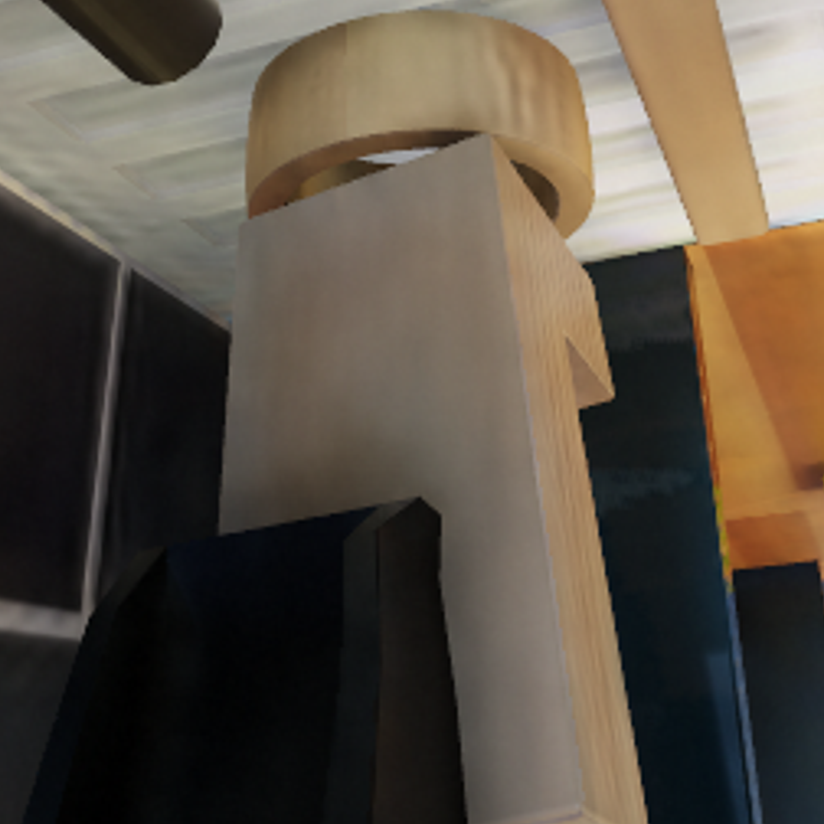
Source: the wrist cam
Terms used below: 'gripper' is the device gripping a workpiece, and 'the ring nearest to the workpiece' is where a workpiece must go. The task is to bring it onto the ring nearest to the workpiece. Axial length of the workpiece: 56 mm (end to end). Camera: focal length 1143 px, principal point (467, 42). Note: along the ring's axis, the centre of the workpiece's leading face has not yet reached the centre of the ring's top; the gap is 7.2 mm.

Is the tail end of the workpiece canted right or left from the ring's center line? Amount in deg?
right, 1°
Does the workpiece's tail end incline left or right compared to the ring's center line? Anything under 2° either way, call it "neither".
neither
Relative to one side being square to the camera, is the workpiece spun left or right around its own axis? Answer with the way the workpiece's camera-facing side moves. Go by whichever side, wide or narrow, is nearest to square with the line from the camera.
left
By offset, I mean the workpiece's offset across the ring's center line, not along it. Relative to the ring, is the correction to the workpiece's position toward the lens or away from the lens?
Away from the lens
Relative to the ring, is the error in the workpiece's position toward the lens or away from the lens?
Toward the lens
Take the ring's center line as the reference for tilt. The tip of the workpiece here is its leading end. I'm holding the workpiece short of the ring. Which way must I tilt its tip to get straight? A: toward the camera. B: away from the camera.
A
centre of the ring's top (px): (422, 213)
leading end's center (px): (424, 251)
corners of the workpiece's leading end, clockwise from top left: (236, 220), (489, 127), (592, 279), (371, 351)
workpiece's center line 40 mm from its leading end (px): (454, 651)
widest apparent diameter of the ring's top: 351 px
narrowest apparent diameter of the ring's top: 152 px
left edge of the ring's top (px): (246, 222)
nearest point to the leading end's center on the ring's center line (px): (425, 272)
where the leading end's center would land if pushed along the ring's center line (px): (421, 191)
